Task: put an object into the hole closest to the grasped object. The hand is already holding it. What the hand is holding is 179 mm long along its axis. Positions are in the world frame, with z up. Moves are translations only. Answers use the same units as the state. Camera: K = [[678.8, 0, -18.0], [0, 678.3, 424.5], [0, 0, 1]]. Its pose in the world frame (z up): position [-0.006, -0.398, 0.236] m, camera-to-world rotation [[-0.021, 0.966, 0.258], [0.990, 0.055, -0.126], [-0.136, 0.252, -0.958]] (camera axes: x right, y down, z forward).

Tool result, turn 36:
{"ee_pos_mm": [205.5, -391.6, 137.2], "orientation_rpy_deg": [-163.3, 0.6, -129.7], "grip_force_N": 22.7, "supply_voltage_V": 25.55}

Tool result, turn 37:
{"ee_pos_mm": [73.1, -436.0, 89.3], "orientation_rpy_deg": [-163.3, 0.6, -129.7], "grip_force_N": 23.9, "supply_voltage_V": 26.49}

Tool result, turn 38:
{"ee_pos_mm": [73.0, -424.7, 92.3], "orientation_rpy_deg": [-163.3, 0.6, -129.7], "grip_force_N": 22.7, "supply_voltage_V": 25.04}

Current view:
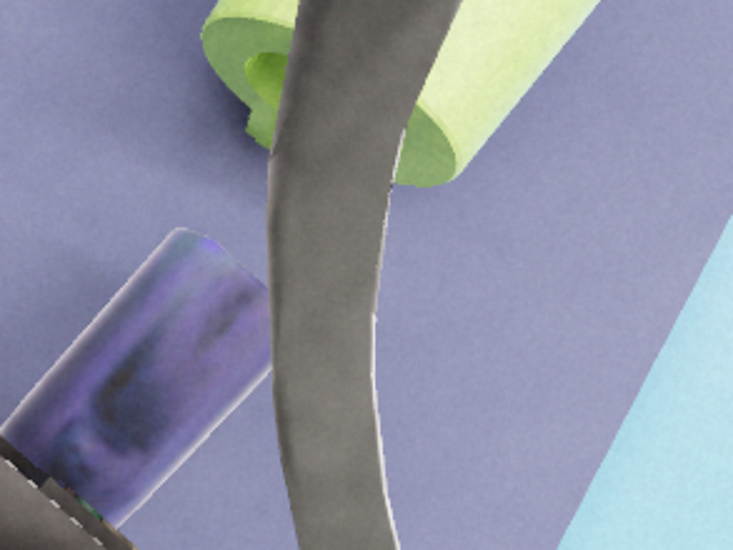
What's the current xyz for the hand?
[73.0, -424.7, 92.3]
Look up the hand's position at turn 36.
[205.5, -391.6, 137.2]
